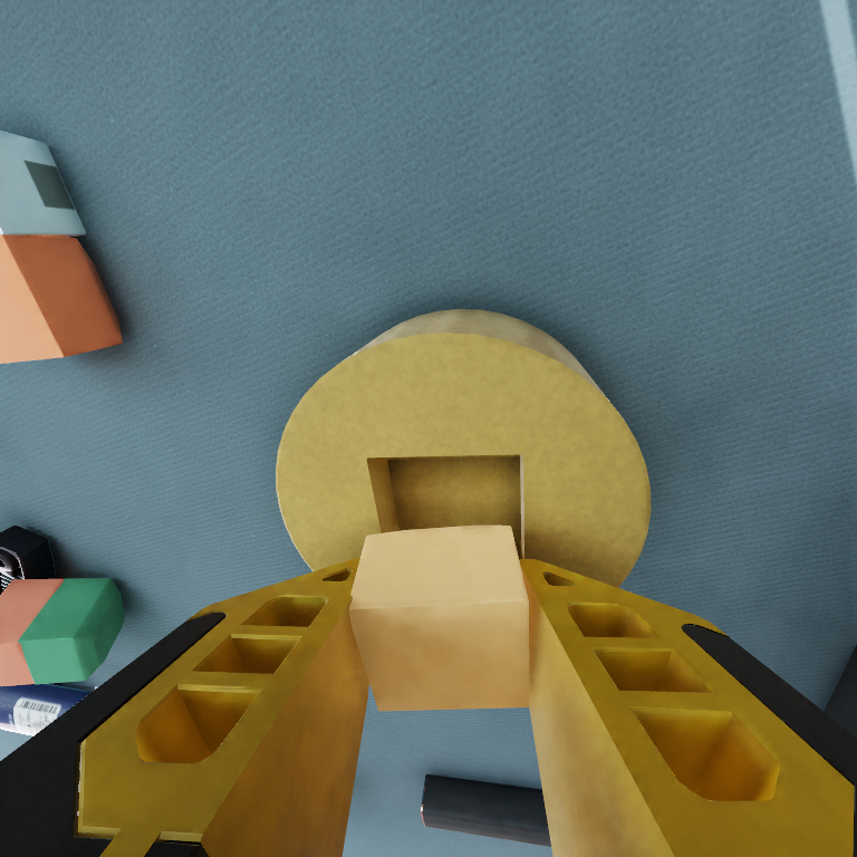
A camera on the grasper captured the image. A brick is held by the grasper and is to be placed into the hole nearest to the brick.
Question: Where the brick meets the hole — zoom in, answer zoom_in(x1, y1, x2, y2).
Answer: zoom_in(270, 380, 610, 720)
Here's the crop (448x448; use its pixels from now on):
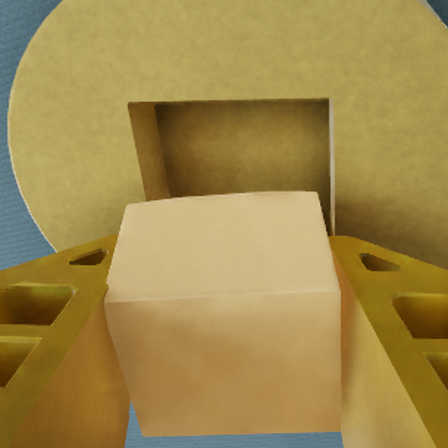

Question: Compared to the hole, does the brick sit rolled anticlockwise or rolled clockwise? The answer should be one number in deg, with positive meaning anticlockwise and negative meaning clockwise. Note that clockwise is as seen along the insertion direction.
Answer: 0

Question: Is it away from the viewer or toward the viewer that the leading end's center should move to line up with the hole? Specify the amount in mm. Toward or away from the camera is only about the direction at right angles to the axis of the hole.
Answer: 10.0 mm toward

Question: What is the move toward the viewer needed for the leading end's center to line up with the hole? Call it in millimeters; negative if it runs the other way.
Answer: 10.0

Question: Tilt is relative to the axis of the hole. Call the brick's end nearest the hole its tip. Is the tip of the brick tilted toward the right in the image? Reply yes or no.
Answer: no

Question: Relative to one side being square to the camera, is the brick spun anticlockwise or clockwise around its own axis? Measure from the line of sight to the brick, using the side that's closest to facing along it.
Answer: Anticlockwise

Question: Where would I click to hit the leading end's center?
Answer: x=230, y=246

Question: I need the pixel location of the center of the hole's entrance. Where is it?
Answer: x=235, y=185

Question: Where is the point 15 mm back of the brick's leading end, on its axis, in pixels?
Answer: x=230, y=316

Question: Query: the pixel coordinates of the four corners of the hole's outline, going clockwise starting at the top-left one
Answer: x=126, y=102, x=333, y=97, x=335, y=262, x=156, y=254

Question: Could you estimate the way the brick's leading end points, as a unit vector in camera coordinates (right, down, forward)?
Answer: [0.04, -0.44, 0.90]

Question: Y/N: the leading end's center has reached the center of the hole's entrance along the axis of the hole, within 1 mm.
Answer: No

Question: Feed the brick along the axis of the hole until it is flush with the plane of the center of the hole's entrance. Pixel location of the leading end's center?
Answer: x=233, y=225
